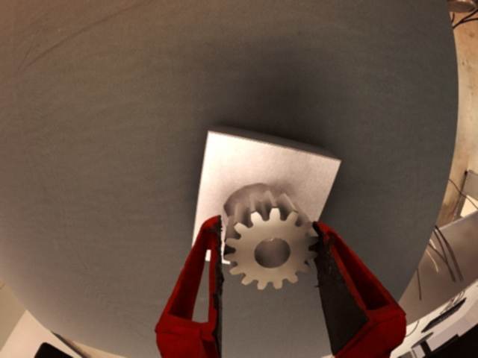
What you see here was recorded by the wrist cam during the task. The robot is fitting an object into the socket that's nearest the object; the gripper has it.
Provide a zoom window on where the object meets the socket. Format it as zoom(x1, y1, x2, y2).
zoom(180, 120, 360, 300)
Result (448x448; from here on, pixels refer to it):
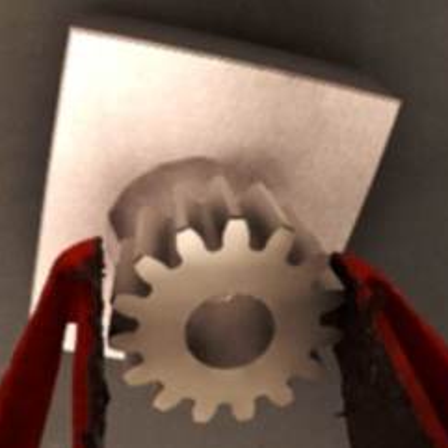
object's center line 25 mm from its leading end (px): (229, 331)
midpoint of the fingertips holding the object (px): (220, 276)
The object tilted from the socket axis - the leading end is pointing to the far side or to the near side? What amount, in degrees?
far side, 11.0°
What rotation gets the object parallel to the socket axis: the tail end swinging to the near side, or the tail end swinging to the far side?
far side
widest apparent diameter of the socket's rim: 177 px
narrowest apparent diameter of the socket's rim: 148 px
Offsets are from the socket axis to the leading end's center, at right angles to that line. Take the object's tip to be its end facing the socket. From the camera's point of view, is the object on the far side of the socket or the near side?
The near side
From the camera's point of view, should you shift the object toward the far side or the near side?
The far side
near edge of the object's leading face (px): (198, 177)
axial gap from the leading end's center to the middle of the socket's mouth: 2.1 cm
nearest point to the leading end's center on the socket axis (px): (202, 289)
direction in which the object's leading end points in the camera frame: [0.02, -0.20, 0.98]
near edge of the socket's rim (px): (178, 157)
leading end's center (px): (215, 270)
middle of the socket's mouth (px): (194, 238)
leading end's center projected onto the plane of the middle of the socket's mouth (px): (205, 220)
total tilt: 11.0°
